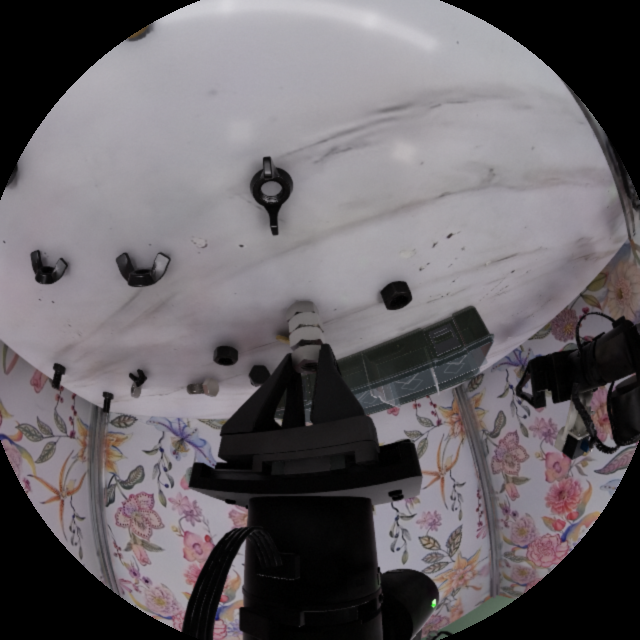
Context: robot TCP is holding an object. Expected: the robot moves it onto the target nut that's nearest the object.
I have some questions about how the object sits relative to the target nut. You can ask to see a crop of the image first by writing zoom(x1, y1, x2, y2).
zoom(250, 300, 350, 400)
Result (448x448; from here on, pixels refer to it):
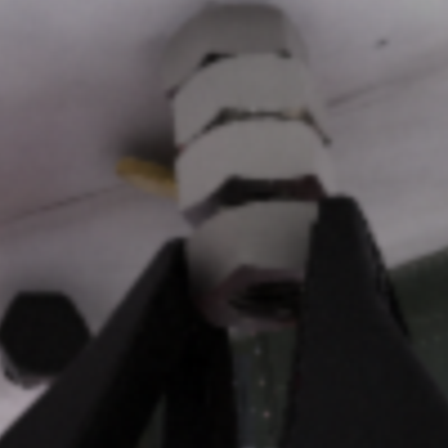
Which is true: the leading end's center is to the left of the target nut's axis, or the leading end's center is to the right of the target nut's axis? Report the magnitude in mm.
0.1 mm left
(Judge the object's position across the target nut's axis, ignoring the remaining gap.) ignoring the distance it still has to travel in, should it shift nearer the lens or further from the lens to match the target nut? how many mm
further from the lens, 2.9 mm
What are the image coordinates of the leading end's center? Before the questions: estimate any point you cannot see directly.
(264, 234)
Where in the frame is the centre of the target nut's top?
(263, 217)
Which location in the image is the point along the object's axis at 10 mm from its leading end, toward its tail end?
(272, 291)
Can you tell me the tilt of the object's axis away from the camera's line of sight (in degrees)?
63.4
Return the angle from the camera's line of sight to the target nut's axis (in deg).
63.6
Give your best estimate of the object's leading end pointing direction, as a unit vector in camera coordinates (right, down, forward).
[-0.14, -0.82, 0.56]
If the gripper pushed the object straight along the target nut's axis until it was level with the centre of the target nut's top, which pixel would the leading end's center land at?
(261, 209)
